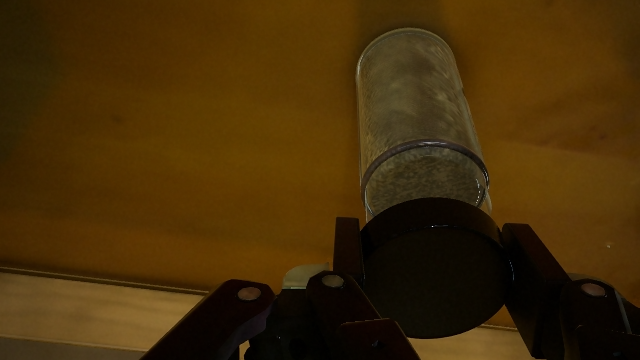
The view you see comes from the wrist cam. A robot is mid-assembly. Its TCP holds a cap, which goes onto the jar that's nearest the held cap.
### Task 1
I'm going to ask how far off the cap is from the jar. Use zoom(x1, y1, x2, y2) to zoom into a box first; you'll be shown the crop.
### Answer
zoom(290, 90, 530, 330)
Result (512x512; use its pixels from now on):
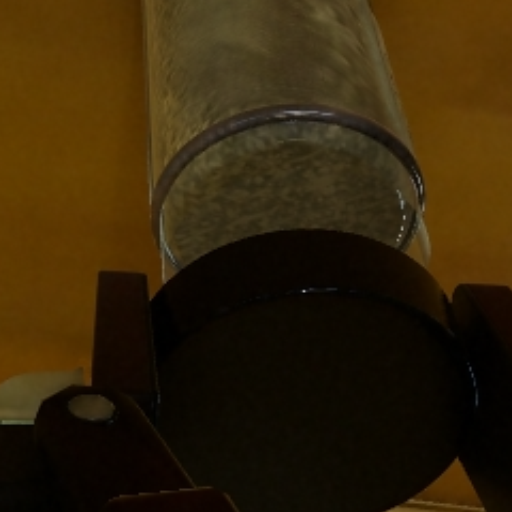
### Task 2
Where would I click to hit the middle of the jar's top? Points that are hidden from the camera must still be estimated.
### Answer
(294, 268)
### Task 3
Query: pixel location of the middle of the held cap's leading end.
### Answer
(291, 356)
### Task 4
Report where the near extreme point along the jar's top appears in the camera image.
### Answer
(281, 171)
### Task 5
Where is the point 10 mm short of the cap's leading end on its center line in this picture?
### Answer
(302, 408)
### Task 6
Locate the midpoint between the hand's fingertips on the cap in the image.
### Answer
(290, 332)
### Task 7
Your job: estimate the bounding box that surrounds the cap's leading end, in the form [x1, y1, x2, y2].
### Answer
[130, 227, 456, 467]
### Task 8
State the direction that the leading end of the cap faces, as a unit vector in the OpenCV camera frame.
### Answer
[0.02, -0.58, 0.82]
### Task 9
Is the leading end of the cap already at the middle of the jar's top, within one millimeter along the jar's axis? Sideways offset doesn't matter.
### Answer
no
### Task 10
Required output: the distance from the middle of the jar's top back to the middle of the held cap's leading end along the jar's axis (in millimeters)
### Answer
19.6 mm
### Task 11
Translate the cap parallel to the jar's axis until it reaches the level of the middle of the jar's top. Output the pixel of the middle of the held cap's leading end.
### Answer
(277, 254)
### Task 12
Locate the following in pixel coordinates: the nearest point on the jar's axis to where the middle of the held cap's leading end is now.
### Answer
(310, 370)
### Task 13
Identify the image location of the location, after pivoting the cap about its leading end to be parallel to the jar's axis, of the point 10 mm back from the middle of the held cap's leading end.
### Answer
(300, 415)
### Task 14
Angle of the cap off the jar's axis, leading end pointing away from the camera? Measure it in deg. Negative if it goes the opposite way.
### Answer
7
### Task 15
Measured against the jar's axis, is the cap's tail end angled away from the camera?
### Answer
no
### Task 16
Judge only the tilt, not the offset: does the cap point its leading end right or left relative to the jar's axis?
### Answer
left
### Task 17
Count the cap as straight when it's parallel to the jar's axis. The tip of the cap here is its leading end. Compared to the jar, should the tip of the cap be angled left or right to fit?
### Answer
Right.
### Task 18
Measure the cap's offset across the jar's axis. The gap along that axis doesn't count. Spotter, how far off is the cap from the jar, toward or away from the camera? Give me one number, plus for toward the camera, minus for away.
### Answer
+3.6 mm
